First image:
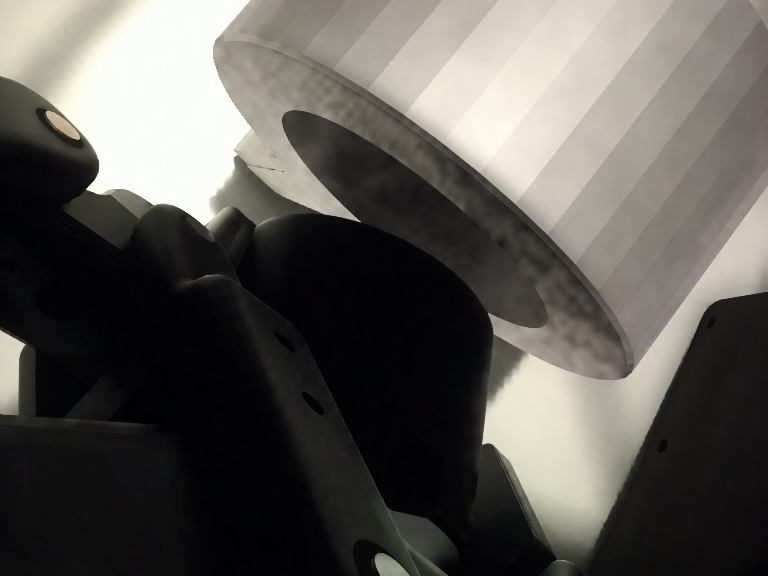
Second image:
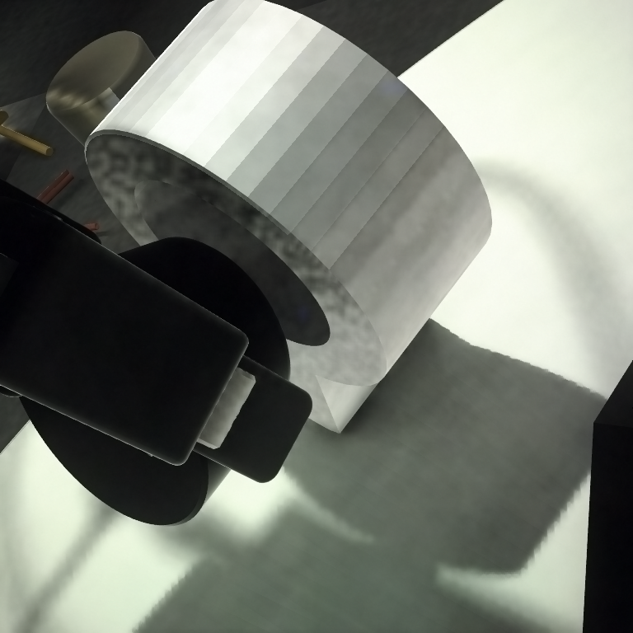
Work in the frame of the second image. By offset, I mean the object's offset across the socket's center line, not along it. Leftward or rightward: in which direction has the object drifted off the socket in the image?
Rightward
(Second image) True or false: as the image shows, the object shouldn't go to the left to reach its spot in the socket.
False
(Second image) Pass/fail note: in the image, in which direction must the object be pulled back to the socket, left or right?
Left
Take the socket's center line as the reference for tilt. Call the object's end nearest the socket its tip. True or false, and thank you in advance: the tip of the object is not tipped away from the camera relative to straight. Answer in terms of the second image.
False
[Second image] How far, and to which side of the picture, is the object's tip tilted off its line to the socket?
12° to the right
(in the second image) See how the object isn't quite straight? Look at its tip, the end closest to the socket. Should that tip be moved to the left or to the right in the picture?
Left
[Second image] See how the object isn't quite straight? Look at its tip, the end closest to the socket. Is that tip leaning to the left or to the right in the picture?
Right
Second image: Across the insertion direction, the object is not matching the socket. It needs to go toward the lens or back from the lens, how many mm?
Toward the lens, 0.9 mm.
